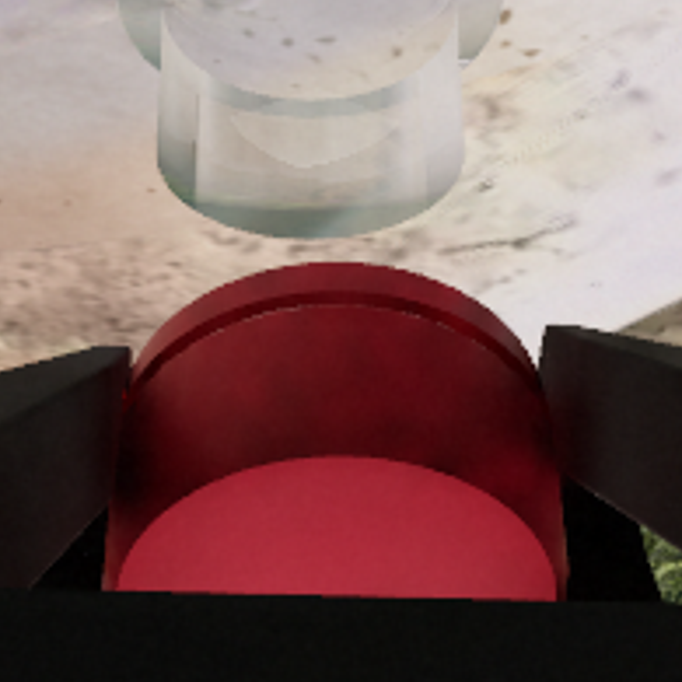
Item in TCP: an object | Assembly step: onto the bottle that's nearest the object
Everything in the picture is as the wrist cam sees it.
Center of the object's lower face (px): [334, 425]
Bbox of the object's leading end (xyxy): [119, 260, 546, 567]
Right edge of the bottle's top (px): [466, 159]
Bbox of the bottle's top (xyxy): [156, 67, 464, 240]
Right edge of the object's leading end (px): [547, 423]
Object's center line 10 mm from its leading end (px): [335, 525]
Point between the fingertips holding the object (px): [334, 414]
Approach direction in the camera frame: [-0.02, -0.87, 0.49]
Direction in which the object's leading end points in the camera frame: [-0.03, -0.64, 0.76]
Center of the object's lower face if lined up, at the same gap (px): [312, 426]
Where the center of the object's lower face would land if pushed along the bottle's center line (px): [331, 159]

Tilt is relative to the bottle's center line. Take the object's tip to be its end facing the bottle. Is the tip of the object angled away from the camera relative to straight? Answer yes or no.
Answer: yes

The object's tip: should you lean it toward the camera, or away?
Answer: toward
